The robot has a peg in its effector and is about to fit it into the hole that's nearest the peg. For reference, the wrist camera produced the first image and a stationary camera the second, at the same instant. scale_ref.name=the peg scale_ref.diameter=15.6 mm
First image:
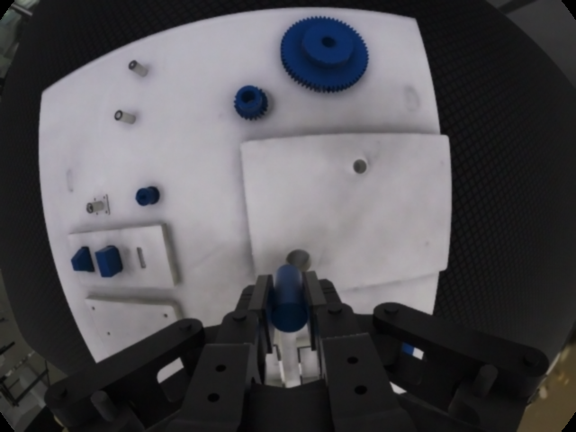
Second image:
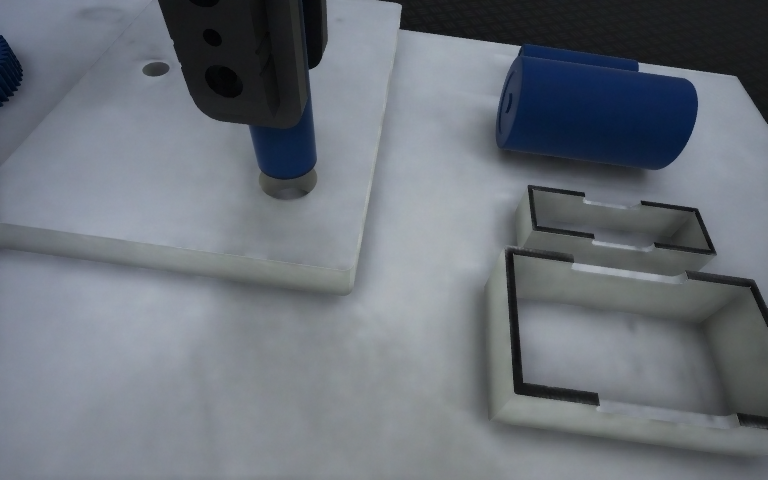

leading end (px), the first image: (288, 276)
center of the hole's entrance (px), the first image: (298, 261)
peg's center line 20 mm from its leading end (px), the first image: (288, 289)
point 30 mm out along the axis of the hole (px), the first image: (301, 281)
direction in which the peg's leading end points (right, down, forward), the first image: [-0.01, -0.14, 0.99]
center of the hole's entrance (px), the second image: (288, 178)
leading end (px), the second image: (287, 160)
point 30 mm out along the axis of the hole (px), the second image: (277, 92)
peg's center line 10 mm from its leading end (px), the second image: (282, 130)
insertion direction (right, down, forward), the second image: [-0.08, 0.60, 0.79]
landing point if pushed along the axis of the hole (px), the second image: (292, 197)
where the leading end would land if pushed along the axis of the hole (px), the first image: (287, 267)
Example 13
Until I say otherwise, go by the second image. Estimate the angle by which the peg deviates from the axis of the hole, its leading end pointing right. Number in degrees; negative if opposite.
2
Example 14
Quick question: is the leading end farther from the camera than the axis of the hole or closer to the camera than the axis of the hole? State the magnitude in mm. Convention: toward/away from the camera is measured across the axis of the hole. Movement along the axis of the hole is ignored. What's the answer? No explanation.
8.0 mm closer
